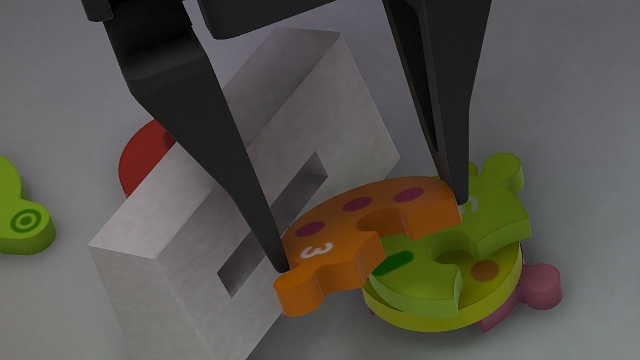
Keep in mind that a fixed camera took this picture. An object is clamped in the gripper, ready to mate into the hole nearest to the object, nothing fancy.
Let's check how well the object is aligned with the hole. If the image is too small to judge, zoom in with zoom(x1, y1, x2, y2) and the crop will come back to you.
zoom(150, 30, 480, 360)
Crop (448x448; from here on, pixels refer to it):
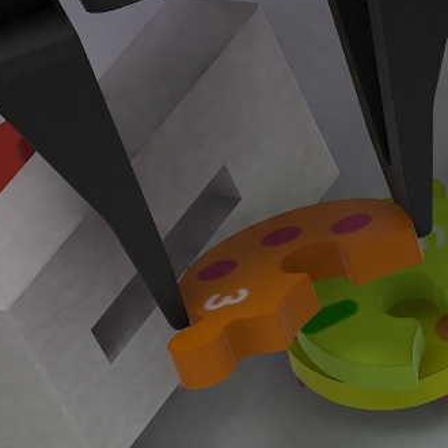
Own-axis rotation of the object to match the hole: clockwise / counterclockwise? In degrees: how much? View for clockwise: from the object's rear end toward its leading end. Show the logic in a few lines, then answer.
Across its leading end, its midline runs from (207, 251) to (219, 284)
Matched to the hole, that would run from (204, 254) to (222, 281)
So it's rolled about 14° clockwise
So: 14 degrees counterclockwise
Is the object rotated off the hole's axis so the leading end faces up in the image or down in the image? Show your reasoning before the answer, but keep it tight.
Leading end at (213, 268)
30 mm back along its center line: (319, 275)
If it were straight, that would be at (327, 288)
The difference has a component of 10.9 px up in the image
At about 5.07 px/mm, that's 10.9 / 5.07 = 2.1 mm
Its rear end leans asin(2.1 / 30) = 4° that way, so its leading end points down in the image
So: down
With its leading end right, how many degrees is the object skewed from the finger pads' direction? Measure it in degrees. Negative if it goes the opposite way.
-36
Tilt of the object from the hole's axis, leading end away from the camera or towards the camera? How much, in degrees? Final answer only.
6 degrees away
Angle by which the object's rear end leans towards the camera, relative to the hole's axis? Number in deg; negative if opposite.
6
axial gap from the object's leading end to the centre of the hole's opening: 12.2 mm
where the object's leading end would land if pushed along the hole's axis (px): (169, 260)
